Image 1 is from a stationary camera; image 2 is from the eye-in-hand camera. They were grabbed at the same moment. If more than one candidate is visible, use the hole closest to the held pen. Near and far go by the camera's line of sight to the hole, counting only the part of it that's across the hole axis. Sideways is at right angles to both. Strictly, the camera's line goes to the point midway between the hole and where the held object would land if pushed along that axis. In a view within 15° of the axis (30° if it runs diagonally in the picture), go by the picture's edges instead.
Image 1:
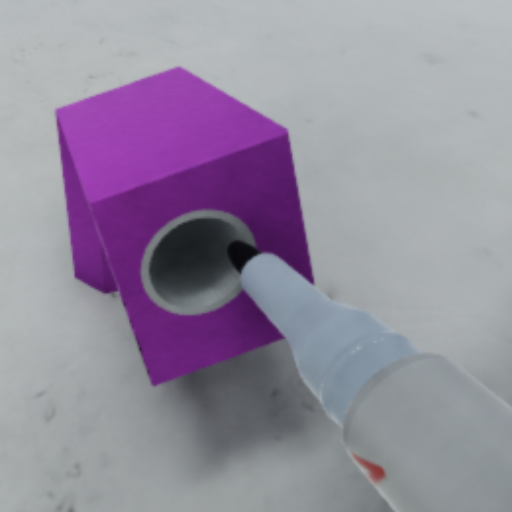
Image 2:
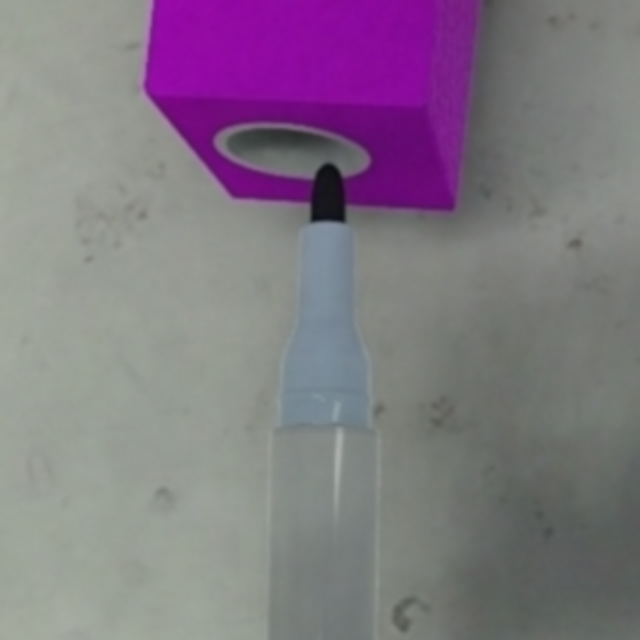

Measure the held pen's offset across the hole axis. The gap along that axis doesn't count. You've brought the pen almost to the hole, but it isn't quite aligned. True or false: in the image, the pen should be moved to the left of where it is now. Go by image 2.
True
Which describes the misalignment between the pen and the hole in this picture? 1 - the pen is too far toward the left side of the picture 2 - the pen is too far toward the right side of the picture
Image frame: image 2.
2
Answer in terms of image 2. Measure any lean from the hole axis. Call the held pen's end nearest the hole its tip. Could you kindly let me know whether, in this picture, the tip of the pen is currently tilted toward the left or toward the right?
The tip is tilted toward the left.
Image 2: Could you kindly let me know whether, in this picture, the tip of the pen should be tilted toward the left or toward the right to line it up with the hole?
The tip should be tilted toward the right.
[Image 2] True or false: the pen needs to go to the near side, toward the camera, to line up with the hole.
False
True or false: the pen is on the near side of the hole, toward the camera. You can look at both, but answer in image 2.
True
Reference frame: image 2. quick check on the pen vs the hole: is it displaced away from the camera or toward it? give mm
toward the camera, 4 mm
